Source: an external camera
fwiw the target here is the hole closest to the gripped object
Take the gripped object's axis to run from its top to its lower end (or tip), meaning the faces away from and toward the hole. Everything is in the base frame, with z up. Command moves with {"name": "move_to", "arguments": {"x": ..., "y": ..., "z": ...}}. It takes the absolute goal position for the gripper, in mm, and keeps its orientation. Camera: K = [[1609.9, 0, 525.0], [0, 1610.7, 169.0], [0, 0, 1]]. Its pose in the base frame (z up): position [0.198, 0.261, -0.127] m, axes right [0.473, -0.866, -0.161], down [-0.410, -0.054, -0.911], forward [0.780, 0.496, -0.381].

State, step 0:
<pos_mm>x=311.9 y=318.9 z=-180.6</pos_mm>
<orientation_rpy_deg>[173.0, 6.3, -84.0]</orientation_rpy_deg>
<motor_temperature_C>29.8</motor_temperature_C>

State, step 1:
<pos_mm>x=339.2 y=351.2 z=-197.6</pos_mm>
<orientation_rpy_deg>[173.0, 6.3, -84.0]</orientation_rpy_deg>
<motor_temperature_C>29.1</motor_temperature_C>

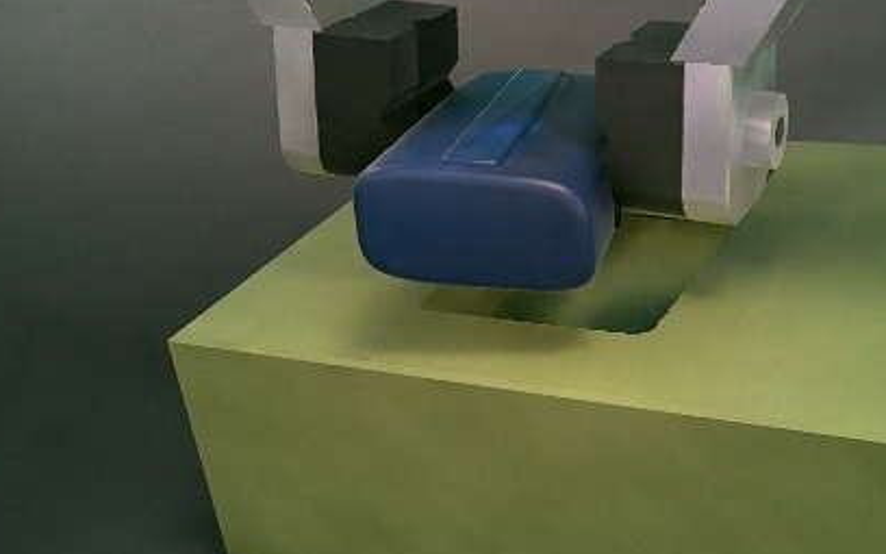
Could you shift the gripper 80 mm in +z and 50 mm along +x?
{"name": "move_to", "arguments": {"x": 389.2, "y": 351.2, "z": -117.6}}
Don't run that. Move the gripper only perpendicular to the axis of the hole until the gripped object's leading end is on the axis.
{"name": "move_to", "arguments": {"x": 350.4, "y": 346.2, "z": -197.6}}
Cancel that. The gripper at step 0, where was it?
x=311.9 y=318.9 z=-180.6
